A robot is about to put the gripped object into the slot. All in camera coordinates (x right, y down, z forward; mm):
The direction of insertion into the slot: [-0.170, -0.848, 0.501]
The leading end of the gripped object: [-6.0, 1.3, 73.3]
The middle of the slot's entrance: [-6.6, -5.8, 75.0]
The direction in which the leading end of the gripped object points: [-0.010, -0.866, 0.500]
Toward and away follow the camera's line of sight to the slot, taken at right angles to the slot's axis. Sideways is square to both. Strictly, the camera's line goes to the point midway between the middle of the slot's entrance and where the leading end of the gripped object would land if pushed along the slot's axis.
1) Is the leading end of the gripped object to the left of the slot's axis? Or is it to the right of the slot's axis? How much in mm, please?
0.6 mm left
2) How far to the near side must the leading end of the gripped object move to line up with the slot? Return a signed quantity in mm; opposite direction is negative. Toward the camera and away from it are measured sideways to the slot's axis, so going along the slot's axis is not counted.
2.1
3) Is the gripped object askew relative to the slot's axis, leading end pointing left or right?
Right
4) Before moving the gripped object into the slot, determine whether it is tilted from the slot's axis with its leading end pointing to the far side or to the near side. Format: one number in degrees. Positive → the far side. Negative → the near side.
-0.5
